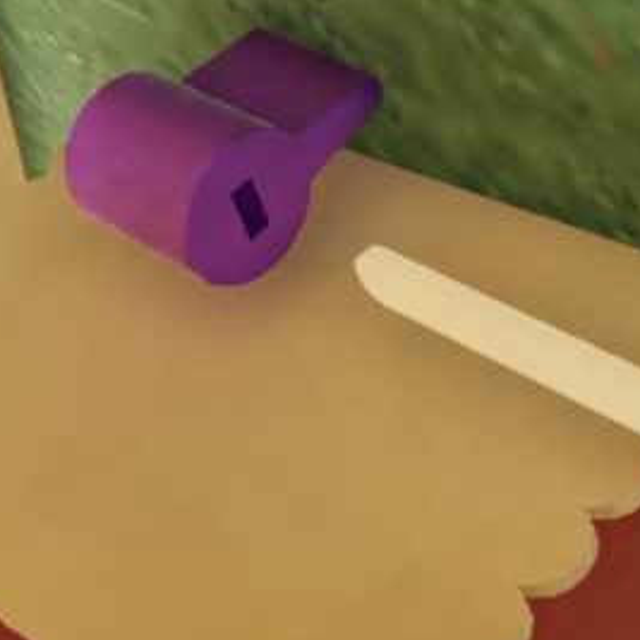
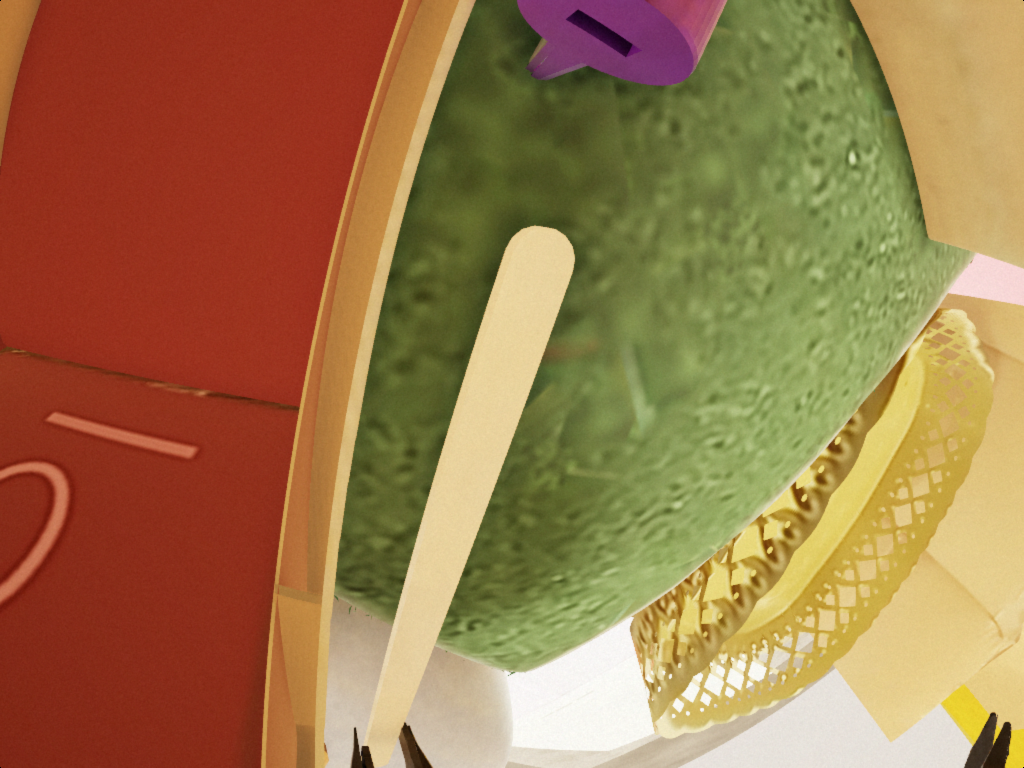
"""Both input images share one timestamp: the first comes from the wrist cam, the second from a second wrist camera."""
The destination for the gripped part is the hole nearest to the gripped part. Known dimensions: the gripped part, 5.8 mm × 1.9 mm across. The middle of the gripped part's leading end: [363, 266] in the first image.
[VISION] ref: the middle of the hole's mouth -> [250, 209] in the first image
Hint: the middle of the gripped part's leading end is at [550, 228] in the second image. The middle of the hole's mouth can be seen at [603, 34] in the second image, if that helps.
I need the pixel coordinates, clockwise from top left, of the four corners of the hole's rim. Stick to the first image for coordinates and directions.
[230, 194], [250, 176], [270, 223], [250, 241]

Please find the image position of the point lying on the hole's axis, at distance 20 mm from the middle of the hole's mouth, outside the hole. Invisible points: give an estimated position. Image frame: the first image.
[388, 279]

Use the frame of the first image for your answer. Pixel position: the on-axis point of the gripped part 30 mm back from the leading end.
[592, 377]

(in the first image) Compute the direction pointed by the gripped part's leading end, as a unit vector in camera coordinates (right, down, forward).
[-0.69, -0.33, 0.64]

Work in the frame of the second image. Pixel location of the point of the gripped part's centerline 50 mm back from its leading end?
[416, 627]

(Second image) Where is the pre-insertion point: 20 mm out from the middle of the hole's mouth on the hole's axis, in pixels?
[509, 218]

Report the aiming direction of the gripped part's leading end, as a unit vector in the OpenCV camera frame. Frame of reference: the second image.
[0.31, -0.90, -0.30]

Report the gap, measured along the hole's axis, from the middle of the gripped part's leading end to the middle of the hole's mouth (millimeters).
19.3 mm

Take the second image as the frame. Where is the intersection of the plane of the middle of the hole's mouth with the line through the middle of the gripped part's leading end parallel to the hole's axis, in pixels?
[640, 48]

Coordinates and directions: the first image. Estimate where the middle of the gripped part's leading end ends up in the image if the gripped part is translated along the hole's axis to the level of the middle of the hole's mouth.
[229, 197]

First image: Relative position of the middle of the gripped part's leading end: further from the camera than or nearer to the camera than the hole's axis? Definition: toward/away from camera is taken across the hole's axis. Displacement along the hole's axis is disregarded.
nearer

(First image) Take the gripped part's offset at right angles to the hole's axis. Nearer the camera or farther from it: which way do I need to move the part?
Farther from it.

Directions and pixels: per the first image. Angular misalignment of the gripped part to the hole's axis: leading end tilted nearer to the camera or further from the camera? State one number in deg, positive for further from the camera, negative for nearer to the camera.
6.6

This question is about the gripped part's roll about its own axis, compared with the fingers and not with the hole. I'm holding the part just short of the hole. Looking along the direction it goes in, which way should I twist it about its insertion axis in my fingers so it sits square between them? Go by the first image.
Counterclockwise

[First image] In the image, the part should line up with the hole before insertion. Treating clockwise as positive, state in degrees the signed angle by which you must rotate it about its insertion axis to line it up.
-3.5°

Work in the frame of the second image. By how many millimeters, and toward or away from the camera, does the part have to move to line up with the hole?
0.7 mm away from the camera.

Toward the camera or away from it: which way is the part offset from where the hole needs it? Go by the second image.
Toward
